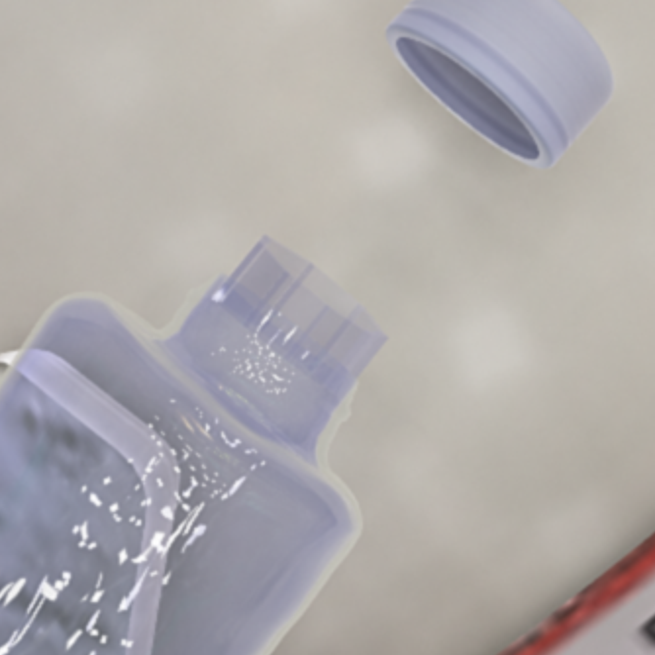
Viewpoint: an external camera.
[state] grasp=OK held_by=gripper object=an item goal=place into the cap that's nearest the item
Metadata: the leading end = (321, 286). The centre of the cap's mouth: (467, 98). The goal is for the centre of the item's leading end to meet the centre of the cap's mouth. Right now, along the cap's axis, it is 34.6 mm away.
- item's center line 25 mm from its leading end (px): (217, 418)
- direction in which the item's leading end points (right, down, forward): [0.62, -0.79, 0.06]
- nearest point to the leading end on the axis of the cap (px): (311, 284)
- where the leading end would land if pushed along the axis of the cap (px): (469, 111)
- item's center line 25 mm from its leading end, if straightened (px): (223, 413)
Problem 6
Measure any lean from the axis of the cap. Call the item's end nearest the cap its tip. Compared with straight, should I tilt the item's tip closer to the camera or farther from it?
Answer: Closer to the camera.
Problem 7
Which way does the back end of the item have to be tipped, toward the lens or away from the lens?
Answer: Away from the lens
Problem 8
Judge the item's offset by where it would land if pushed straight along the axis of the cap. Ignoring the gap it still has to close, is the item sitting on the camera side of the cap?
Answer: No
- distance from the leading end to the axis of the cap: 6.1 mm
